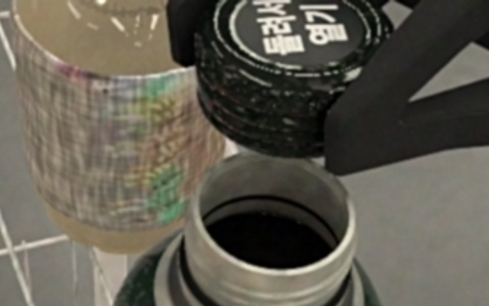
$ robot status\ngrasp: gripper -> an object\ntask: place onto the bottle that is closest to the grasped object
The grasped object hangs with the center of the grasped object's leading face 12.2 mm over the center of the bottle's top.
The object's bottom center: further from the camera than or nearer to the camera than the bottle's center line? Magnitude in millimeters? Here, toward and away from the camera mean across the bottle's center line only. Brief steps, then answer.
Bottom at (294, 95), bottle at (275, 208)
Gap along the axis ≈ 12.2 mm
Pushed straight on, it lands at (286, 139)
Its miss has a component of 70.1 px further from the camera
Scale that way ≈ 3.71 px/mm
Offset = 70.1 / 3.71 = 18.9 mm
So: Further, 18.9 mm

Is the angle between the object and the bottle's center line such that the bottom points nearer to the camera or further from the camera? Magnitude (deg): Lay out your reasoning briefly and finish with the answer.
If it were straight, the object would be seen about 47° from end-on
It's seen about 52° from end-on
Its back end leans 52 - 47 = 5° further from the camera, so its bottom points nearer to the camera
So: Nearer, 5°

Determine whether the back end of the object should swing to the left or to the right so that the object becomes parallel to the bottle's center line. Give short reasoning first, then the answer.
Bottom at (294, 95)
10 mm back along its center line: (297, 53)
If it were straight, that would be at (302, 56)
The difference has a component of 5.4 px to the left
At about 5.37 px/mm, that's 5.4 / 5.37 = 1.0 mm
Its back end leans asin(1.0 / 10) = 6° that way, so its bottom points to the right
So: Right
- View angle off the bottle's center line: 41°
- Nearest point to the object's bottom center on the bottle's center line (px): (283, 166)
